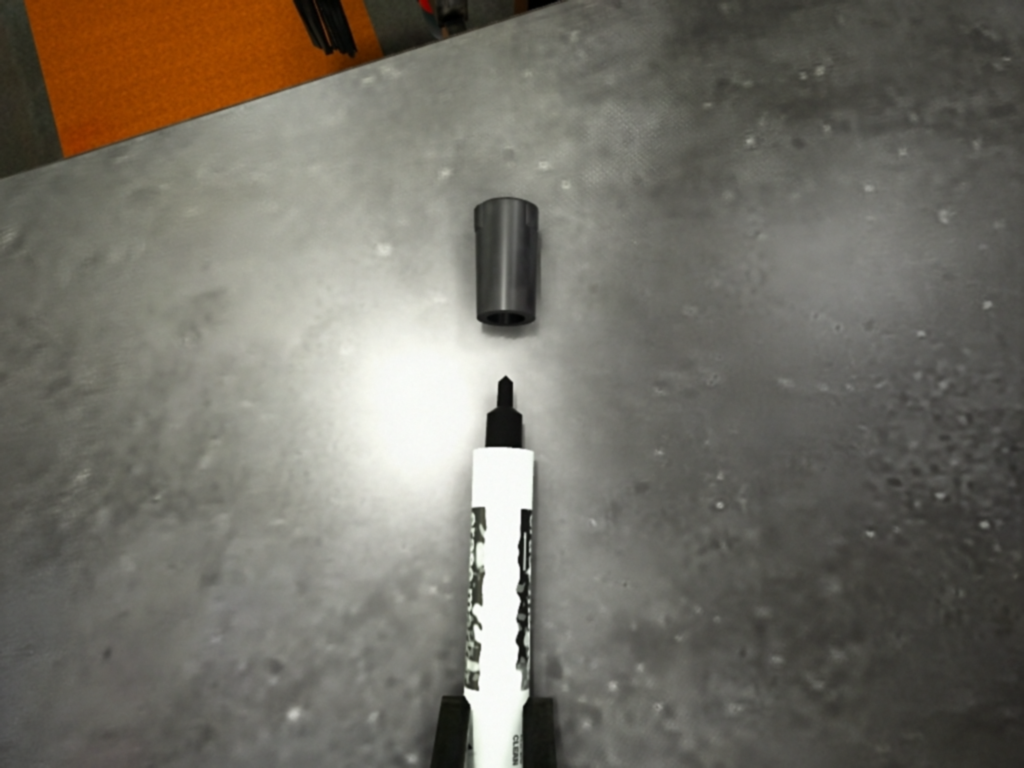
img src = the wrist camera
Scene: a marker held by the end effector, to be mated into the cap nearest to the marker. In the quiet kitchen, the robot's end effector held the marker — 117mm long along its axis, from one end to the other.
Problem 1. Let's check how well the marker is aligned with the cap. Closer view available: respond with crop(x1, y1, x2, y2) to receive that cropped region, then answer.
crop(350, 300, 610, 560)
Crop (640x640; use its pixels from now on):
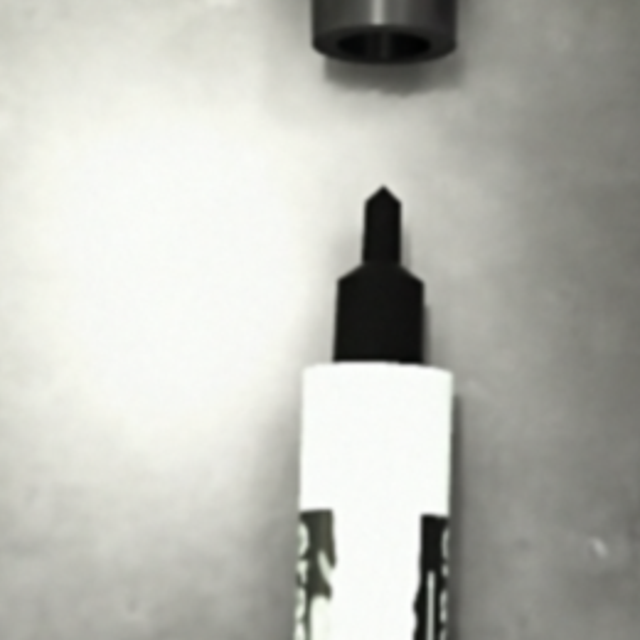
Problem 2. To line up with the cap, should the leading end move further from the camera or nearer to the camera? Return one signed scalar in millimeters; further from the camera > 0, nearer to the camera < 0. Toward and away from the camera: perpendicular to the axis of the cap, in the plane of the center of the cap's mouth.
-1.6
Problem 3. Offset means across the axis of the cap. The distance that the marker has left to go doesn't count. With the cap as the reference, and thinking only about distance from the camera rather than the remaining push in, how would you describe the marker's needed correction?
Closer to the camera
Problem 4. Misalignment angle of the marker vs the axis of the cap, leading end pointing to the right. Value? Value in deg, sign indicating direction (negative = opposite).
+1
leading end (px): [383, 185]
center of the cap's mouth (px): [384, 45]
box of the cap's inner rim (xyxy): [336, 31, 431, 58]
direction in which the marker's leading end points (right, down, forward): [0.03, -0.97, 0.24]
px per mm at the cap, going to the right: 9.0
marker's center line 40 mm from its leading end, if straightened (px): [380, 554]
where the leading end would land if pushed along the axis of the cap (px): [384, 49]
